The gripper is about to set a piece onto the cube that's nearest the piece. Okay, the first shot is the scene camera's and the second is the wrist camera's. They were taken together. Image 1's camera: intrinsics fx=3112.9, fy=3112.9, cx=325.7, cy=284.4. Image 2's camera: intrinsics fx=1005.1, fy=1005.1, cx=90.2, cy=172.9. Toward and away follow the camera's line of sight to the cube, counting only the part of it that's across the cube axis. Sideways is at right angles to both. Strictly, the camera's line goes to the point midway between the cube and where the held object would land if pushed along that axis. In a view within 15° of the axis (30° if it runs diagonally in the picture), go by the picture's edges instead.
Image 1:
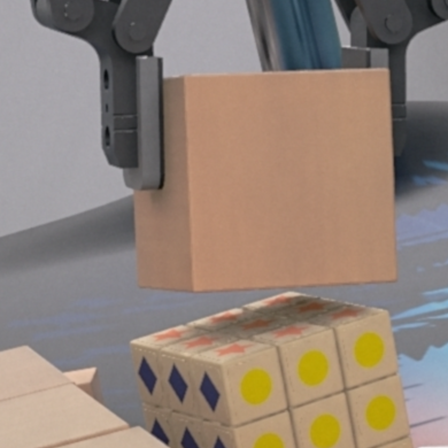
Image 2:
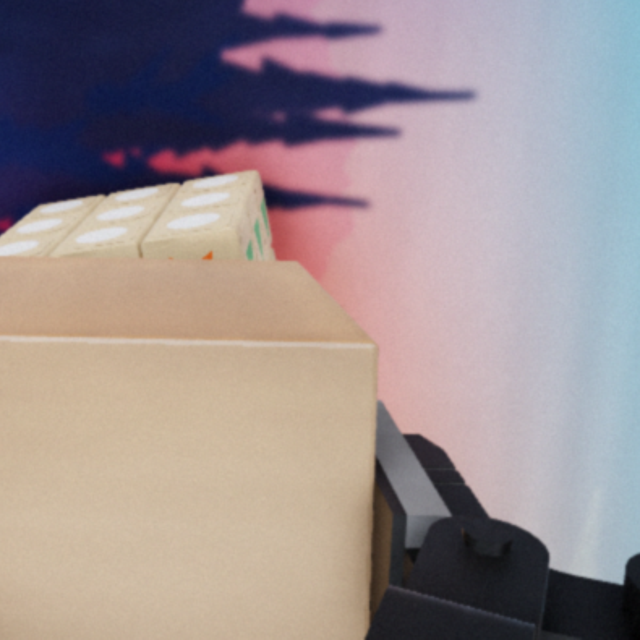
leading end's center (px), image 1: [265, 285]
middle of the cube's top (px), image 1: [257, 324]
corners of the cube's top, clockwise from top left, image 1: [126, 340], [290, 289], [390, 308], [220, 362]
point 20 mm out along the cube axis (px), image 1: [244, 257]
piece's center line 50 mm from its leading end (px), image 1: [257, 109]
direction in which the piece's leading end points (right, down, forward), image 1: [0.04, 1.00, 0.04]
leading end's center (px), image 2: [130, 419]
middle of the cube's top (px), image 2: [120, 387]
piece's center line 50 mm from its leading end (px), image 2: [128, 540]
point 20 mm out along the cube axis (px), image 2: [96, 433]
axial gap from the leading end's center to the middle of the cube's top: 11 mm
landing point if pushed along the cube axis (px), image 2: [141, 395]
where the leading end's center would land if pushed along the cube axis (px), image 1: [271, 321]

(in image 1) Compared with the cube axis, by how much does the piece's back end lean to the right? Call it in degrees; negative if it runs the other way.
8.3

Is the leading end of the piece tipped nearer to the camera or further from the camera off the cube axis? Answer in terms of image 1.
nearer

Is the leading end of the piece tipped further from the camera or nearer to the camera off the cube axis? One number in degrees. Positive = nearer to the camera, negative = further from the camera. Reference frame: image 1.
9.8

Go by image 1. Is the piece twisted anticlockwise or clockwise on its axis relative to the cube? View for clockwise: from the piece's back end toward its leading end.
clockwise

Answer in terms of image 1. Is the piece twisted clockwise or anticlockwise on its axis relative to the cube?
clockwise

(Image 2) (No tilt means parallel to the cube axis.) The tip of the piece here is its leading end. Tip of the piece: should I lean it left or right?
Right.

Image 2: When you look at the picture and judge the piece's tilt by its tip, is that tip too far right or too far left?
The tip is too far left.
